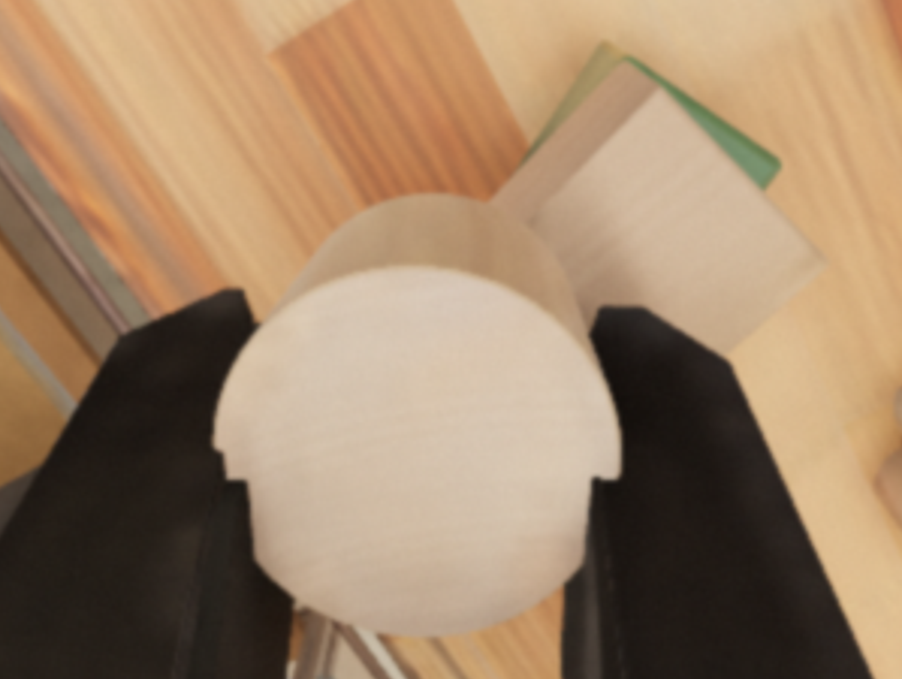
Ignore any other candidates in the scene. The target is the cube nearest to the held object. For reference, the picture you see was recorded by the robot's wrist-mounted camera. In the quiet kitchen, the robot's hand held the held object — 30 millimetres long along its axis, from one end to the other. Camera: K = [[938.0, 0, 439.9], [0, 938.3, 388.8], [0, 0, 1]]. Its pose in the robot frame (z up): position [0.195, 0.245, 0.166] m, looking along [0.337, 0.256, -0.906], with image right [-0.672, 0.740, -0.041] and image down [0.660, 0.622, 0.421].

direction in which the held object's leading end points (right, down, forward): [0.04, -0.35, 0.94]
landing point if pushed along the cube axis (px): [443, 267]
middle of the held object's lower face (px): [434, 336]

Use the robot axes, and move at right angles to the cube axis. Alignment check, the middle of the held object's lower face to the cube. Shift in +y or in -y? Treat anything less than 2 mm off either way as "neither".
+y

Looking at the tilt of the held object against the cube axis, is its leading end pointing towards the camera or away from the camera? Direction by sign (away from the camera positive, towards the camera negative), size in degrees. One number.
4

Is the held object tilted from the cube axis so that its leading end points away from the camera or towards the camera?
away

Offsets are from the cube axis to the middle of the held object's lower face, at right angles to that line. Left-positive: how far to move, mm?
-24.4 mm

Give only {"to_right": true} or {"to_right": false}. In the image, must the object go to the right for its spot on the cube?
{"to_right": true}

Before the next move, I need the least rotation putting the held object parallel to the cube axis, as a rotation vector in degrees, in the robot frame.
[-3, 3, 0]
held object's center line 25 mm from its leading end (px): [419, 438]
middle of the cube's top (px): [655, 267]
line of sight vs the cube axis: 20°

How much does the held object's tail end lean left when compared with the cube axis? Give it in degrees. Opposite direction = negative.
-1

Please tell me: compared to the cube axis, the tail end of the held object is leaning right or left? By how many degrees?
right, 1°
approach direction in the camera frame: [0.04, -0.42, 0.91]

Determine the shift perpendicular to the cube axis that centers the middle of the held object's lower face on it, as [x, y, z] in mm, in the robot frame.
[-17.1, 18.4, 0.0]
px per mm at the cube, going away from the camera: 8.0
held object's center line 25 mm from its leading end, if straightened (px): [418, 462]
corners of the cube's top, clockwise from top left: [661, 83], [835, 264], [649, 424], [478, 270]

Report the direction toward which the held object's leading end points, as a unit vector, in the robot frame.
[0.06, 0.05, -1.00]
